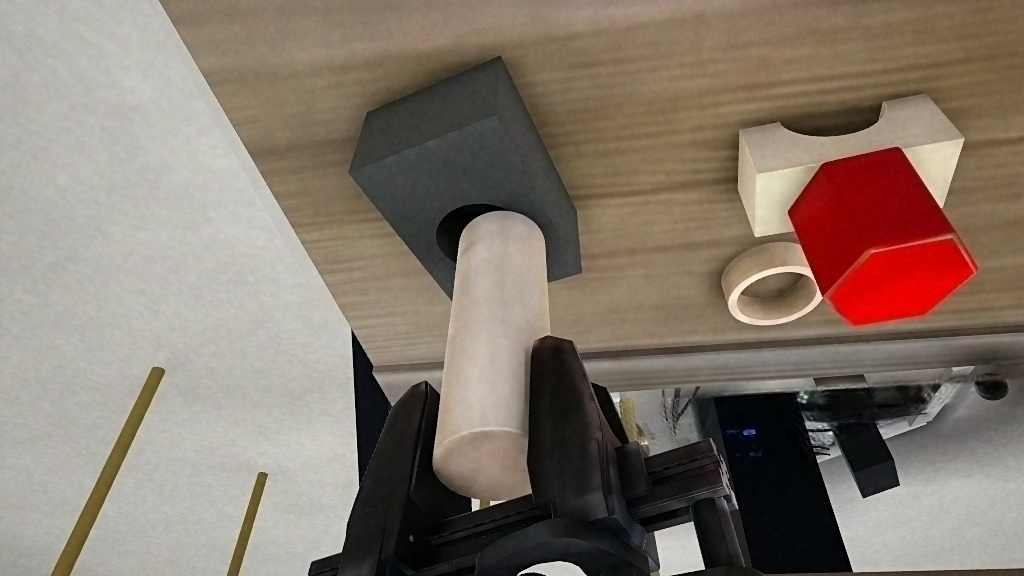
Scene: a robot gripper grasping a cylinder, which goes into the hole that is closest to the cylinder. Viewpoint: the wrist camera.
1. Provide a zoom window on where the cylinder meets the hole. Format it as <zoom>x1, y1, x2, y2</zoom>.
<zoom>210, 96, 690, 576</zoom>
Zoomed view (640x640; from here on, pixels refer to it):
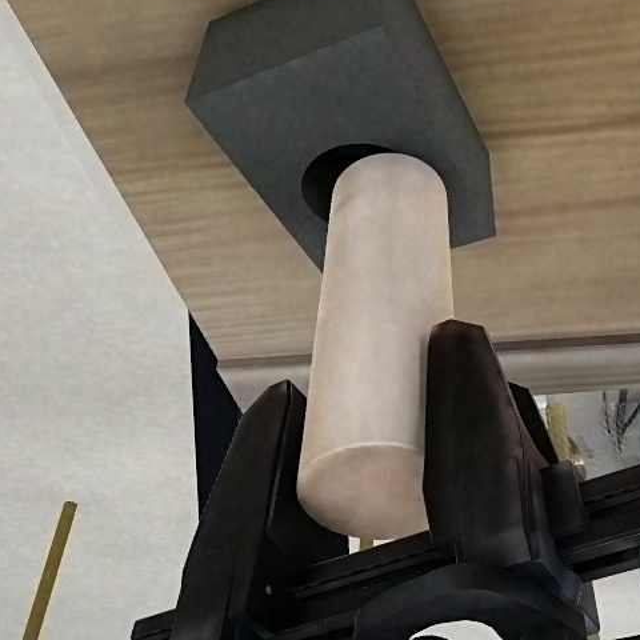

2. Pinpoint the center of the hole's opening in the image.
(362, 189)

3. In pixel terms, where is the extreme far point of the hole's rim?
(360, 231)

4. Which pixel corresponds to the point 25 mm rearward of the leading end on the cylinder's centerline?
(386, 261)

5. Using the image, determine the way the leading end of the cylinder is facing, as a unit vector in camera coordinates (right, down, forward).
[0.02, -0.64, 0.77]

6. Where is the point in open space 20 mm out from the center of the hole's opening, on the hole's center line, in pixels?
(358, 246)

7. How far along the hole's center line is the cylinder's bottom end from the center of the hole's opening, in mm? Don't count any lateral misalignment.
3.0 mm

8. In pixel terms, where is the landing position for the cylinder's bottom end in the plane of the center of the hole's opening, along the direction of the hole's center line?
(389, 191)

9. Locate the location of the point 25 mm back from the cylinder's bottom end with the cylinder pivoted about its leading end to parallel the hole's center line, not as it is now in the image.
(386, 272)

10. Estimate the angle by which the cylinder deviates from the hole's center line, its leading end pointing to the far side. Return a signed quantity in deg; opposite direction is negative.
8

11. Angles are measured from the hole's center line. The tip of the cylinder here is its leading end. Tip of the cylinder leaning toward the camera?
No
